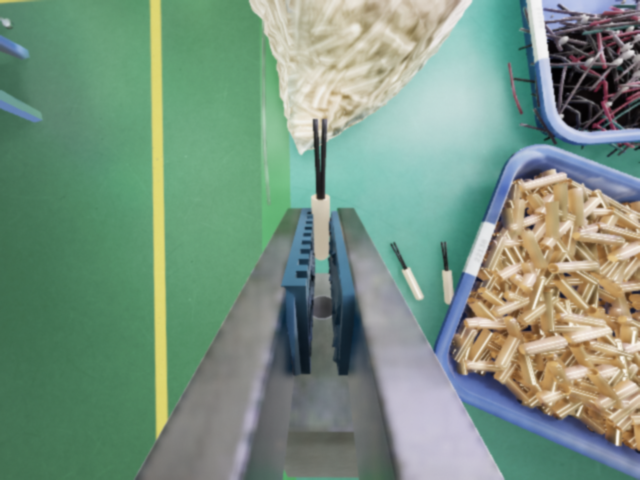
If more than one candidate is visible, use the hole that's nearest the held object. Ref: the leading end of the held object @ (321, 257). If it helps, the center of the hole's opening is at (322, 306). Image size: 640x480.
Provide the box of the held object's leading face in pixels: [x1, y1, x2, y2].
[313, 252, 328, 261]
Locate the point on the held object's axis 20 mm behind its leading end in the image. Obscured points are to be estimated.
(320, 206)
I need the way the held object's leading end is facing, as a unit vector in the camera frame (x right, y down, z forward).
[0.01, 0.85, 0.53]
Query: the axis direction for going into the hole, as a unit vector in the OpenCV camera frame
[0.03, 0.85, 0.52]
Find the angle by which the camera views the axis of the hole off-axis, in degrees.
41
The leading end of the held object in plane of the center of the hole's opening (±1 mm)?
No
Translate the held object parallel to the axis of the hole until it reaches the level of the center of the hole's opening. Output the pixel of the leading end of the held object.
(322, 301)
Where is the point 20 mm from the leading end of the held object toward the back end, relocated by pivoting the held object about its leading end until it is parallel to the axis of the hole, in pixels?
(319, 205)
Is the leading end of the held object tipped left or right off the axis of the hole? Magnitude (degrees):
1 degree left
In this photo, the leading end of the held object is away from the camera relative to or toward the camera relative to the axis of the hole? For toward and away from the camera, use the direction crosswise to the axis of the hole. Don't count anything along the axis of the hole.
Away
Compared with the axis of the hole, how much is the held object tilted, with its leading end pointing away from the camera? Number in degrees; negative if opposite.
1
